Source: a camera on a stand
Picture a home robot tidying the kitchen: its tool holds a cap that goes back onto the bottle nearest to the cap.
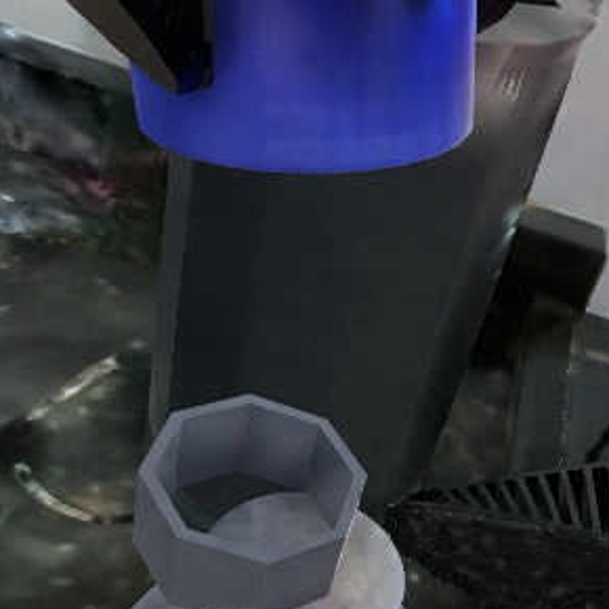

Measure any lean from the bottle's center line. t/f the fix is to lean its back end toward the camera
true

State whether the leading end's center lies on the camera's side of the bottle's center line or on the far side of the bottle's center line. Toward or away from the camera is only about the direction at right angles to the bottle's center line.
far side

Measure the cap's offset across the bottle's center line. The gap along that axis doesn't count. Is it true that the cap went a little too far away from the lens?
Yes

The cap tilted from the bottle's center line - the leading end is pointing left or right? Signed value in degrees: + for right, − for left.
14

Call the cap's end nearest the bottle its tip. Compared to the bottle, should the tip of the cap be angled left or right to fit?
Left.
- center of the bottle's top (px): (258, 473)
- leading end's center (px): (310, 122)
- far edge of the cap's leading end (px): (327, 80)
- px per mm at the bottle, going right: 9.3
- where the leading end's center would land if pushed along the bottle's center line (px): (256, 408)
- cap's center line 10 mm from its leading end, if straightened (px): (329, 18)
